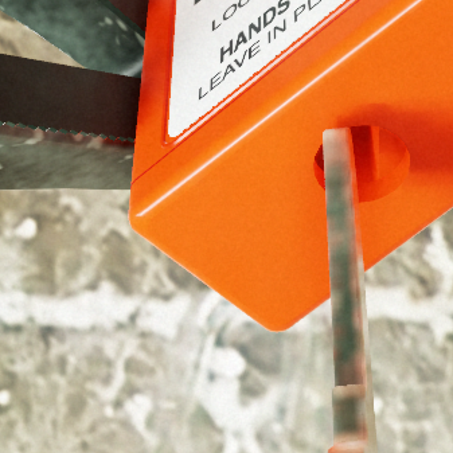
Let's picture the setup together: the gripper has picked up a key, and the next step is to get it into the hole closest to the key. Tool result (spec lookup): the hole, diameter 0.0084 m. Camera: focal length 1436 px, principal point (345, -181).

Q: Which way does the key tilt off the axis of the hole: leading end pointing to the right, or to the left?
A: right
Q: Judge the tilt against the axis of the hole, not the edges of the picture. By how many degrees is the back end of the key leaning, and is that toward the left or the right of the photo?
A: 2°, toward the left.
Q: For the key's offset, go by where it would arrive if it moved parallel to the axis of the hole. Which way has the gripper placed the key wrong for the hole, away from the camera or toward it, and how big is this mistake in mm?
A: Toward the camera, 3.8 mm.
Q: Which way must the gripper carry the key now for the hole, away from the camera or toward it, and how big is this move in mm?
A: Away from the camera, 3.8 mm.
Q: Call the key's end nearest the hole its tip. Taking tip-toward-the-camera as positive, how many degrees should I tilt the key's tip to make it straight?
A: -4 degrees
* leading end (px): (338, 138)
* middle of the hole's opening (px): (361, 164)
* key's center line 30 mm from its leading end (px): (358, 450)
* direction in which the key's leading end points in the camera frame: [-0.05, -0.50, 0.87]
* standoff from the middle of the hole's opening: 1.0 mm
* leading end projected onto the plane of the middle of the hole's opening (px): (338, 131)
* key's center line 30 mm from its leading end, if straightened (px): (369, 428)
